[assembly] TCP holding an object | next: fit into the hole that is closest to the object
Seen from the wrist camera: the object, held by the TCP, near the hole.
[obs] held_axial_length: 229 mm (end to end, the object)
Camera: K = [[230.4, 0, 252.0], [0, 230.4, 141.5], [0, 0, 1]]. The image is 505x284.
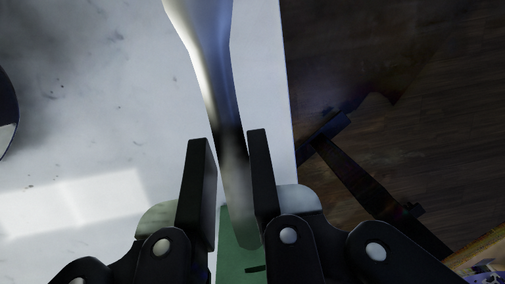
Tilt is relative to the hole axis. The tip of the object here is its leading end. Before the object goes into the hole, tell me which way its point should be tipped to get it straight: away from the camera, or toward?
Toward
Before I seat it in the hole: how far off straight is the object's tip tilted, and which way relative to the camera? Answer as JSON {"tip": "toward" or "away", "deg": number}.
{"tip": "away", "deg": 15}
